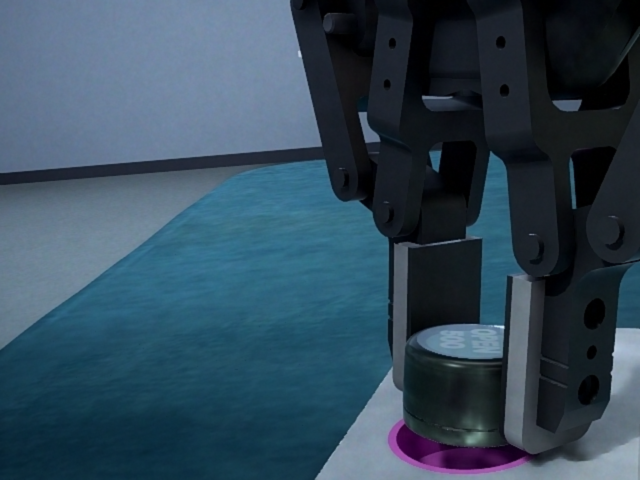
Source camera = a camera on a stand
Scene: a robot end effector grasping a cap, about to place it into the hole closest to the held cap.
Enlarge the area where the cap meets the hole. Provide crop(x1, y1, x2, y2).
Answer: crop(320, 240, 560, 480)
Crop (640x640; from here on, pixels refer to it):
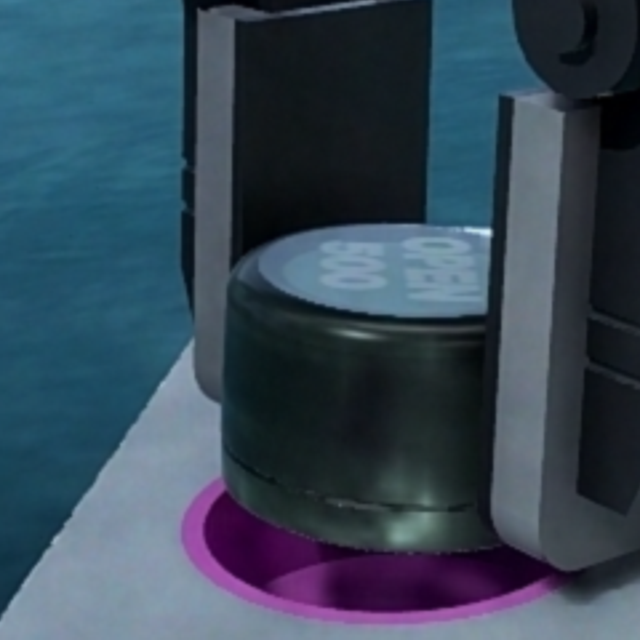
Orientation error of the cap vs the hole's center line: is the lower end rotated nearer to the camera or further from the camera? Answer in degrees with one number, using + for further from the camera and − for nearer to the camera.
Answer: -2
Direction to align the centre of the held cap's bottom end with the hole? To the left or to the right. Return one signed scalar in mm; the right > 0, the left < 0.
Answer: 0
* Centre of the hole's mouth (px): [393, 520]
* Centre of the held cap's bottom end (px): [395, 480]
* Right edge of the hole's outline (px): [587, 513]
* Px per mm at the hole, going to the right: 11.8
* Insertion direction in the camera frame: [0.10, 0.97, 0.23]
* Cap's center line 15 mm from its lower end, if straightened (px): [384, 315]
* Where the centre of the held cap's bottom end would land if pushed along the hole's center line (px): [397, 521]
